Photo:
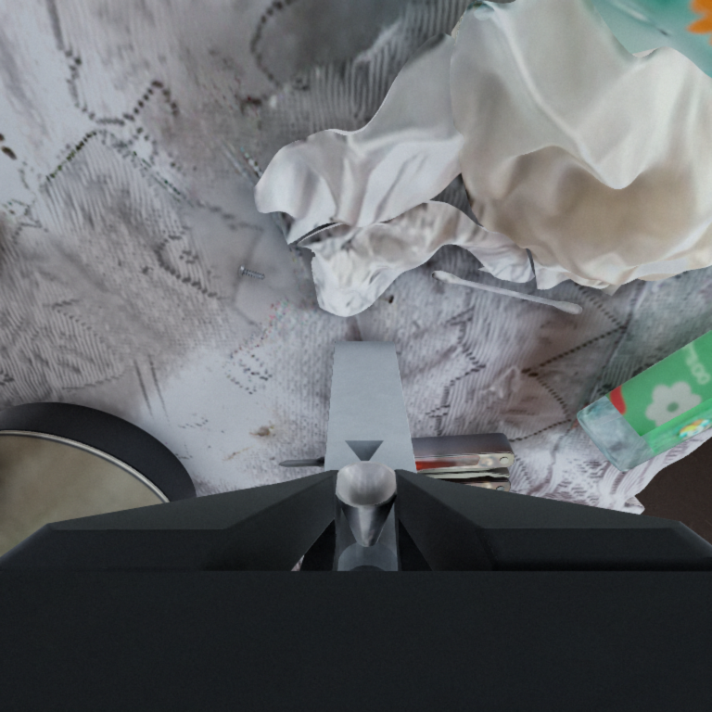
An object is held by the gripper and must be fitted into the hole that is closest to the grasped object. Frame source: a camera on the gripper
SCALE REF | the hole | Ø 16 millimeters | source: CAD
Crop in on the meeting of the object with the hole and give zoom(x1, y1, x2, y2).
zoom(260, 470, 460, 670)
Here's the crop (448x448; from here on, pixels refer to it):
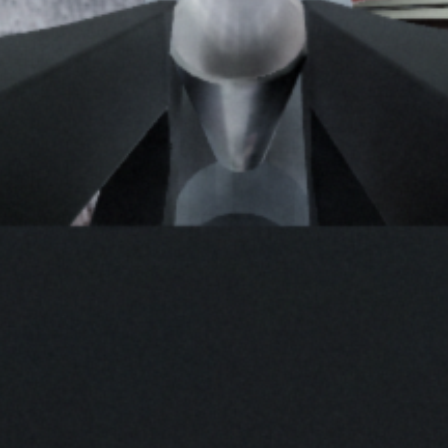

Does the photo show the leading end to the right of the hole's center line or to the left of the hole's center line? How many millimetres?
left, 0.6 mm

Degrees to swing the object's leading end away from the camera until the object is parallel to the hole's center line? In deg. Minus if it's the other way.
+6

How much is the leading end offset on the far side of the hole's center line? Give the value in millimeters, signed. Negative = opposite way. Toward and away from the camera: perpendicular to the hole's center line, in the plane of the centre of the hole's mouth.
+5.4
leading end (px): (240, 152)
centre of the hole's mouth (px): (243, 222)
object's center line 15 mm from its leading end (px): (240, 54)
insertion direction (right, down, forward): [0.00, 0.86, 0.51]
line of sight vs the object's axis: 40°
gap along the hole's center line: 4.6 mm
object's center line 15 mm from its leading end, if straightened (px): (242, 65)
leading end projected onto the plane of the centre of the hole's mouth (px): (239, 177)
